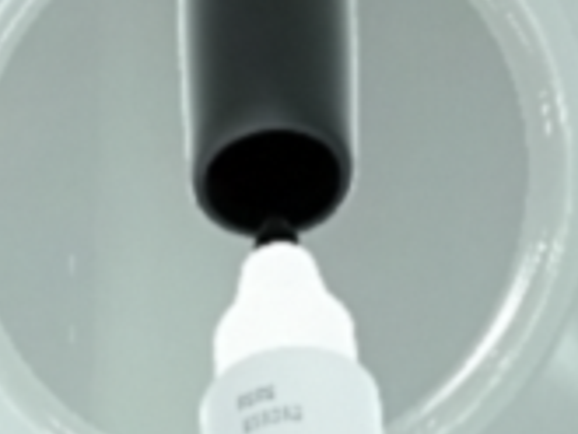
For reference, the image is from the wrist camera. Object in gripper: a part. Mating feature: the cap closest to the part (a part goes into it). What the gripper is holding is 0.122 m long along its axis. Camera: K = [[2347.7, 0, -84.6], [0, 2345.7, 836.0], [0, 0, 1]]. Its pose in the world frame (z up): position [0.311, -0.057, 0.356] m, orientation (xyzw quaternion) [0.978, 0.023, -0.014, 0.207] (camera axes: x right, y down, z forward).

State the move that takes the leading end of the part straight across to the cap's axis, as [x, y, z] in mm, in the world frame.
[0.6, -3.3, -2.4]
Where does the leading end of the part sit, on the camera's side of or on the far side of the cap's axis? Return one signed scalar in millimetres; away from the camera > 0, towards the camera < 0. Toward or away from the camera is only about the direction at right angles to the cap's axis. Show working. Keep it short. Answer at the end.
Leading end at x=274, y=220, cap at x=272, y=181
Gap along the axis ≈ 9.4 mm
Pushed straight in, it lands at x=272, y=149
Its miss has a component of 32.0 px towards the camera
Scale that way ≈ 7.71 px/mm
Offset = 32.0 / 7.71 = 4.2 mm
So: -4.2
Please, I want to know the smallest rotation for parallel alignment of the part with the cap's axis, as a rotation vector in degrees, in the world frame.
[3, -1, -1]
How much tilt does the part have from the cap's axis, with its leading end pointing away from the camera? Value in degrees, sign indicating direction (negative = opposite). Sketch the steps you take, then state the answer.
If it were straight, the part would be seen about 45° from end-on
It's seen about 43° from end-on
Its tail end leans 45 - 43 = 2° towards the camera, so its leading end points away from the camera
So: +2
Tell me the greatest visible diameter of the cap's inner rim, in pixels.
139
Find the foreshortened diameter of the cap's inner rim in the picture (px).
101
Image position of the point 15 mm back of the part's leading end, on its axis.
x=283, y=334
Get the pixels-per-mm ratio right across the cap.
10.3
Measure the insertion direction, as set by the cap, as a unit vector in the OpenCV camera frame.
[0.05, -0.86, 0.51]
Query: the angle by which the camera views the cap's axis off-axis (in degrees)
44
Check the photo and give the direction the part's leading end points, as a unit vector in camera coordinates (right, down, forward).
[0.03, -0.84, 0.55]
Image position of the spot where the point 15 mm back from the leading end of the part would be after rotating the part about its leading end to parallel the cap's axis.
x=278, y=339
